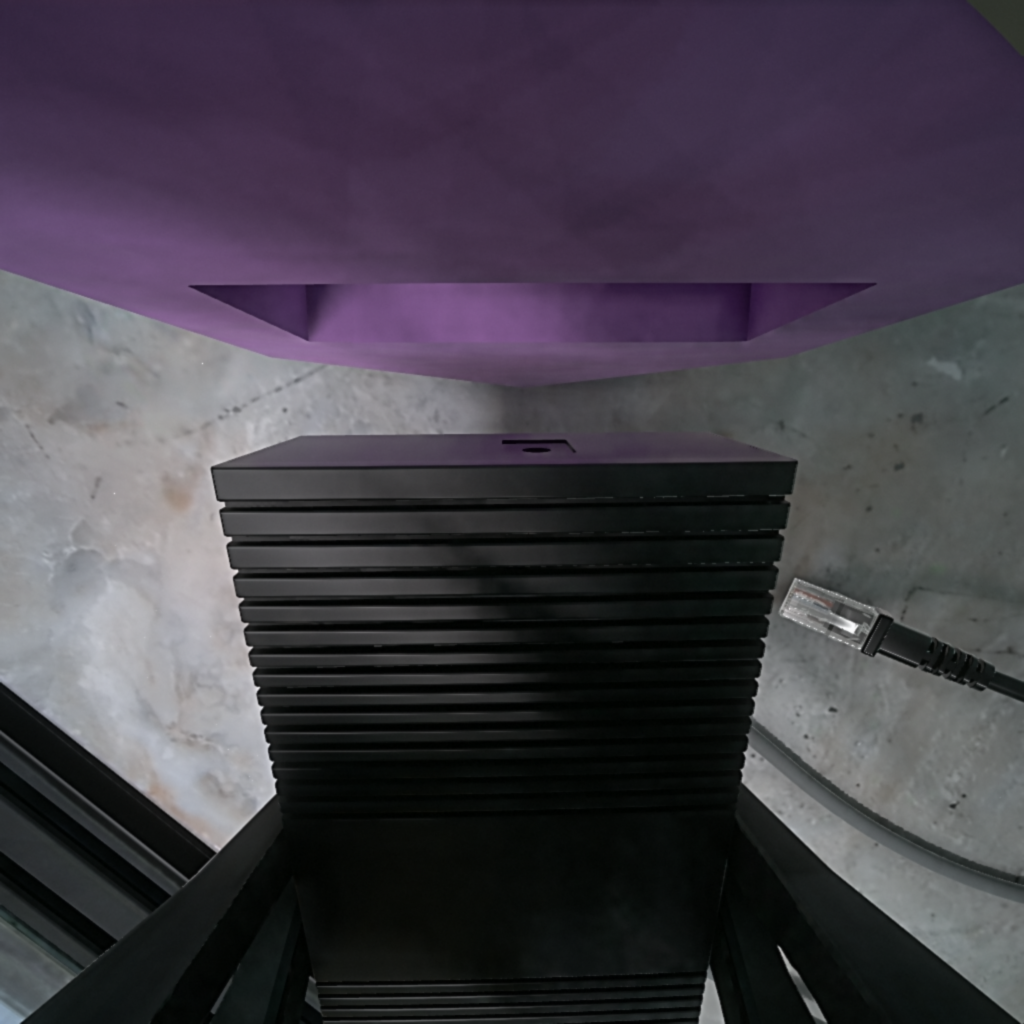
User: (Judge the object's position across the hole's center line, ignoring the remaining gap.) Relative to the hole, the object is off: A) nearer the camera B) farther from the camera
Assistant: B
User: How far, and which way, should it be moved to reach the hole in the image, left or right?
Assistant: 2.6 mm right
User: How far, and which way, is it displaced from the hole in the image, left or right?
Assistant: 2.6 mm left
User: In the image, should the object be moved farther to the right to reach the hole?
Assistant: Yes
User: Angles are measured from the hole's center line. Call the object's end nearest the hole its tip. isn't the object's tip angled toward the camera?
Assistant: yes
